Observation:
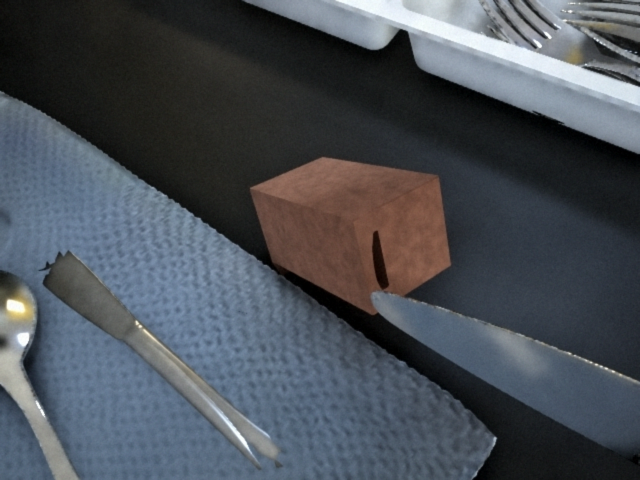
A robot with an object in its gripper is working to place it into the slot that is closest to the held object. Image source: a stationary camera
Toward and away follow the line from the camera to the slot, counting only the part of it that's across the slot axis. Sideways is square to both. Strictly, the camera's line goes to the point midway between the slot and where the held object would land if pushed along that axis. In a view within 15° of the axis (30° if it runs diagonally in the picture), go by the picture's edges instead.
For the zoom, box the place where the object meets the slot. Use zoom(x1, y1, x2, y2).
zoom(260, 150, 590, 480)
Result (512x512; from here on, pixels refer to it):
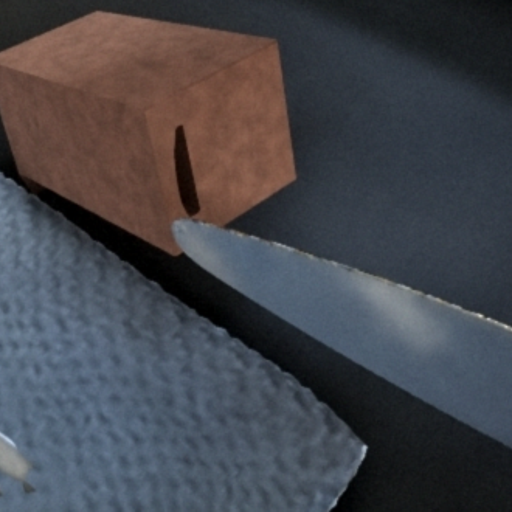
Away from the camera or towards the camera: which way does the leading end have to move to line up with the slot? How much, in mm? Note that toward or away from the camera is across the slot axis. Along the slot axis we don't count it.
Away, 0.3 mm
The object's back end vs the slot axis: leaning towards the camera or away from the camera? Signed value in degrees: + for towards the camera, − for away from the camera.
1
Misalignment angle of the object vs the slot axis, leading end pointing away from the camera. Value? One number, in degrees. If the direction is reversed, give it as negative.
1
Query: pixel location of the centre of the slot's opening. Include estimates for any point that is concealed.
(184, 173)
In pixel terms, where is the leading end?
(173, 230)
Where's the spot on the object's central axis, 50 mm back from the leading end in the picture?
(428, 358)
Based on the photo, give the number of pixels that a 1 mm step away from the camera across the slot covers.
4.0
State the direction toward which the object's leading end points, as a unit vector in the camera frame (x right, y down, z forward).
[-0.55, -0.22, 0.81]
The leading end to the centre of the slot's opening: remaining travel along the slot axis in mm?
3.7 mm
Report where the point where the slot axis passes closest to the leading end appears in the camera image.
(197, 178)
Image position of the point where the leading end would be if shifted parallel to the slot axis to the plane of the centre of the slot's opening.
(160, 224)
